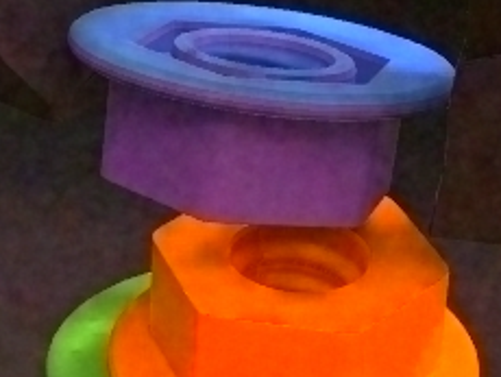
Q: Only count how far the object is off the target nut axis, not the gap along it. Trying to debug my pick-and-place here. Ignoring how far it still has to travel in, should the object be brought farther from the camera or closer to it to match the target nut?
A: Closer

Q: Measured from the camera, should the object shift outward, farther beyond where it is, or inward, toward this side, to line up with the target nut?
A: Inward

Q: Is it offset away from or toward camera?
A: Away

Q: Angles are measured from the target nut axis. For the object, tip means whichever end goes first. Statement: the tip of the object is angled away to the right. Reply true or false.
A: false

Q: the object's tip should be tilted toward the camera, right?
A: no

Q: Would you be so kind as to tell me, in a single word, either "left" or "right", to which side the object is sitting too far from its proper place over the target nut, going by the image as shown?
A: left
